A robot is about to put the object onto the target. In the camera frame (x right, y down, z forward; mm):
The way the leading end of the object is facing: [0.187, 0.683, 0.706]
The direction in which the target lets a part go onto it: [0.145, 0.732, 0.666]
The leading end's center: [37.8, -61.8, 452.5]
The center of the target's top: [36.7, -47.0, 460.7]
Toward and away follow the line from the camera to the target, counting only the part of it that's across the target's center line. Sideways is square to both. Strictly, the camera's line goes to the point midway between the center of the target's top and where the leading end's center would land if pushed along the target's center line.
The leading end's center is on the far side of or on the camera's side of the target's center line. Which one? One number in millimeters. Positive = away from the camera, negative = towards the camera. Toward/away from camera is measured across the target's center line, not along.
3.9

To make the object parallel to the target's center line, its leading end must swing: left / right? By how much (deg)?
left, 2 deg

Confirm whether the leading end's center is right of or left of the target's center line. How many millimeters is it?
right, 3.5 mm

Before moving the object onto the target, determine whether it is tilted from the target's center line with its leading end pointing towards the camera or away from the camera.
away
